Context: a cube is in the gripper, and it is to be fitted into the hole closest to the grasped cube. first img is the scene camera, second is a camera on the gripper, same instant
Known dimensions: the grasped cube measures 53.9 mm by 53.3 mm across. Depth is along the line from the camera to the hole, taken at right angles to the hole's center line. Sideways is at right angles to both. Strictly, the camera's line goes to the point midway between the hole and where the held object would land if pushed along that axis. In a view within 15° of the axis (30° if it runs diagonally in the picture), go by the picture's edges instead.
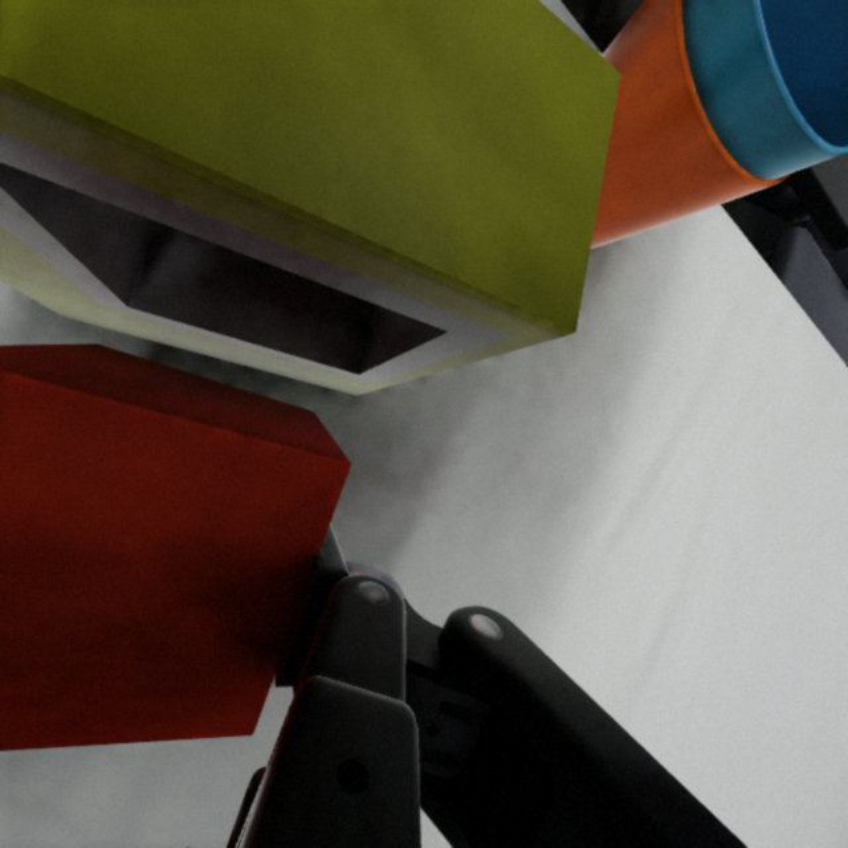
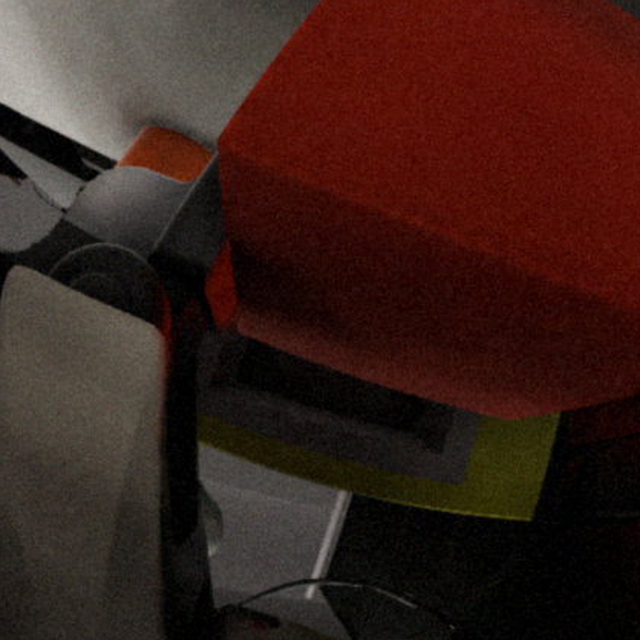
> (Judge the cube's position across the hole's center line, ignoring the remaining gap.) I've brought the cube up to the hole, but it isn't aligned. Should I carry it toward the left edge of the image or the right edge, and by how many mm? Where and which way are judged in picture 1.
The right edge, 5.7 mm
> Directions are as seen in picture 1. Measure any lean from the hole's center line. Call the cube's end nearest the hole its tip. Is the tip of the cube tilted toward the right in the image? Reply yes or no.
yes
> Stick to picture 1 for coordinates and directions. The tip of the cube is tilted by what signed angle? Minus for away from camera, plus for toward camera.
+12°
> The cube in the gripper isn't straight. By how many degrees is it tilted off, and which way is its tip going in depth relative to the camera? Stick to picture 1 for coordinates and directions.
12°, tip toward the camera
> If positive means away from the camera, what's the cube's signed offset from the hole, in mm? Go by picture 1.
+12.3 mm
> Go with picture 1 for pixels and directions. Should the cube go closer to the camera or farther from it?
Closer
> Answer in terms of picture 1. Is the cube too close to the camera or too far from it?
Too far
